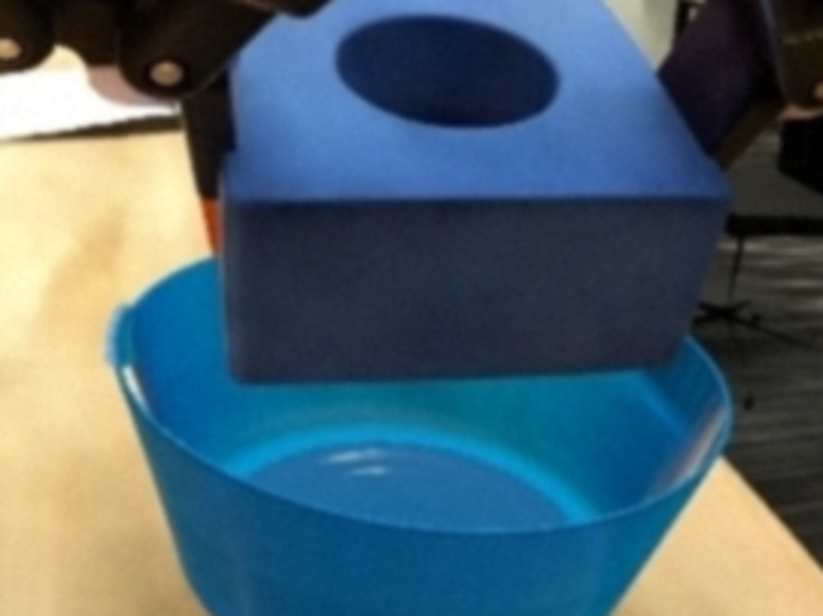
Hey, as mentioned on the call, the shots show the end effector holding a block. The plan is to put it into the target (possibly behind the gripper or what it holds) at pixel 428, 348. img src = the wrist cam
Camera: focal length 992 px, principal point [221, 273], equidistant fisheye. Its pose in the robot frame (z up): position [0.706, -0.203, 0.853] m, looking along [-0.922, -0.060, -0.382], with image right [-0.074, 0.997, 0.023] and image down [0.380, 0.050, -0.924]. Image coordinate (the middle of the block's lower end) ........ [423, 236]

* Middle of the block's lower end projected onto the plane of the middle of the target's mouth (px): [412, 337]
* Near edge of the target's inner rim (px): [408, 528]
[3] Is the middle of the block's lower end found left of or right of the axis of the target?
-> Left
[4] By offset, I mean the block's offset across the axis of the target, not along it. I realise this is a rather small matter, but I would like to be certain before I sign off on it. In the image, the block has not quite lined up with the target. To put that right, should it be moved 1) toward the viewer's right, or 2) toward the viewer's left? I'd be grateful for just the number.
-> 1
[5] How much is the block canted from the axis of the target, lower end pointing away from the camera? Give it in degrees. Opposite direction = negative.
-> 18
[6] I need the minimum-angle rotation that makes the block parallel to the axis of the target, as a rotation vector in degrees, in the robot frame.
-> [-1, -18, 0]
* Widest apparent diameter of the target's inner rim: 598 px
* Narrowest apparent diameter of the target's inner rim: 280 px
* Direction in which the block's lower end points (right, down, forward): [0.02, 0.76, 0.65]
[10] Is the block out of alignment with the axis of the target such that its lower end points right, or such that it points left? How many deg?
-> Left, 2°
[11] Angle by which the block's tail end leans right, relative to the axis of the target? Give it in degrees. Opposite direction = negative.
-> 2
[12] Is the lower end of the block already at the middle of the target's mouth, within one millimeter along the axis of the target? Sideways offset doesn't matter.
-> No
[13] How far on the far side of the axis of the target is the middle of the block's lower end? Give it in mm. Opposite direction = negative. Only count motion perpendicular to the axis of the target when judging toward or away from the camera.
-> 4.0
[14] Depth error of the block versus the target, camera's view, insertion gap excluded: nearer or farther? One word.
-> farther
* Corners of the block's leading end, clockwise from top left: [217, 129], [560, 127], [678, 375], [218, 393]
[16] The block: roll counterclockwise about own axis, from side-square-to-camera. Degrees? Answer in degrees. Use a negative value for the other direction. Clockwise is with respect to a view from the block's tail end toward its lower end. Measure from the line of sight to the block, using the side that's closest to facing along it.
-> 14
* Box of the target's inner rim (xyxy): [130, 241, 724, 528]
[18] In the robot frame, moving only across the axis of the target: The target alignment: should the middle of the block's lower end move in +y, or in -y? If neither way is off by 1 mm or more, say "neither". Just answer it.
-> +y
